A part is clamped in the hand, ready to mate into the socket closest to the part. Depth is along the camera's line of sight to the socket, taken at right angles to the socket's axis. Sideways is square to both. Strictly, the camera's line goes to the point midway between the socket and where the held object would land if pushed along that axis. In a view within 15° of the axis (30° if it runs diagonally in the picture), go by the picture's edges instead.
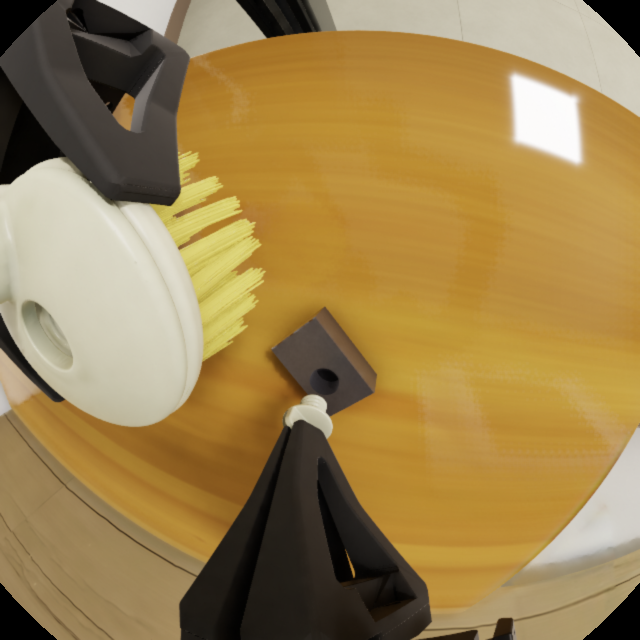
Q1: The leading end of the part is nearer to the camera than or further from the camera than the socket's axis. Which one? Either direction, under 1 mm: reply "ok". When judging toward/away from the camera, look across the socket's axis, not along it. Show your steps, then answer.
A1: Leading end at (314, 403), socket at (324, 382)
Gap along the axis ≈ 17.0 mm
Pushed straight in, it lands at (323, 385)
Its miss has a component of 3.2 px further from the camera
Scale that way ≈ 1.73 px/mm
Offset = 3.2 / 1.73 = 1.8 mm
Final answer: Further
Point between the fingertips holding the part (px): (303, 427)
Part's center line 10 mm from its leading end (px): (310, 417)
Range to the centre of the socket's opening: 14.0 cm
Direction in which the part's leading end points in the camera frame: [0.16, -0.32, 0.93]
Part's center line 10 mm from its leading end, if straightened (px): (308, 416)
